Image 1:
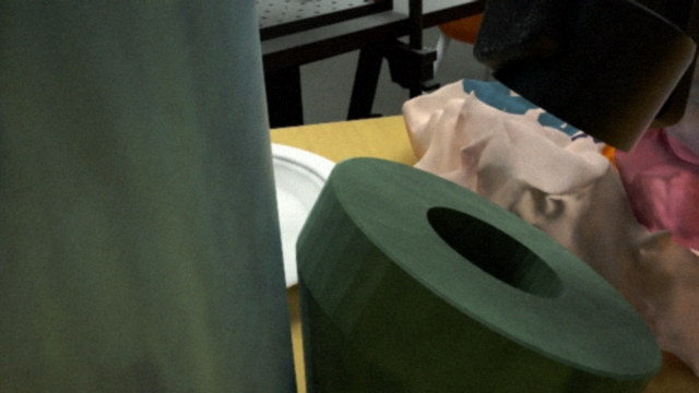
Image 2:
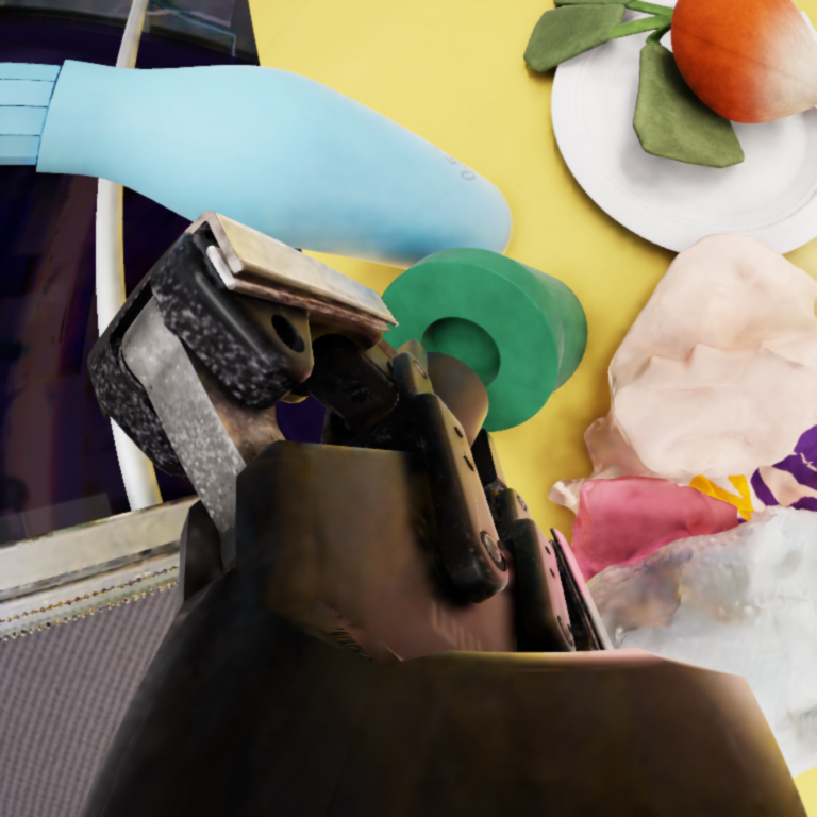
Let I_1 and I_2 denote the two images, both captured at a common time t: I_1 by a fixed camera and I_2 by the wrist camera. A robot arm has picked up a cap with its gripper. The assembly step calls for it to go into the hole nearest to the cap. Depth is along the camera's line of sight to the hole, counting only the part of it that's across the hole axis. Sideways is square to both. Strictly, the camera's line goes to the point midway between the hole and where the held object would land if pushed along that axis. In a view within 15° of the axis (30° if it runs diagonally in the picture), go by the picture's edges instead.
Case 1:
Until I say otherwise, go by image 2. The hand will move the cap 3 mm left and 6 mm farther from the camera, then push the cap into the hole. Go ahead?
Yes. It's already straight, so go ahead.
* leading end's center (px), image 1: [559, 112]
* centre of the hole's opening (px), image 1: [495, 249]
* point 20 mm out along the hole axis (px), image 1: [538, 181]
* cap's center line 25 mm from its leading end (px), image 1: [621, 17]
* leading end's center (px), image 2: [440, 394]
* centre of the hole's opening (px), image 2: [459, 355]
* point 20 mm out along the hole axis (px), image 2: [443, 379]
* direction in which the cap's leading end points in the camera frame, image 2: [0.42, -0.60, 0.68]
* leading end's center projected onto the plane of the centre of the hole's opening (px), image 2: [470, 349]
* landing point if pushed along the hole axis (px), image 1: [483, 235]
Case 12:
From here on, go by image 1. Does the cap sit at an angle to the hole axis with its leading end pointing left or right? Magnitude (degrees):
left, 1°
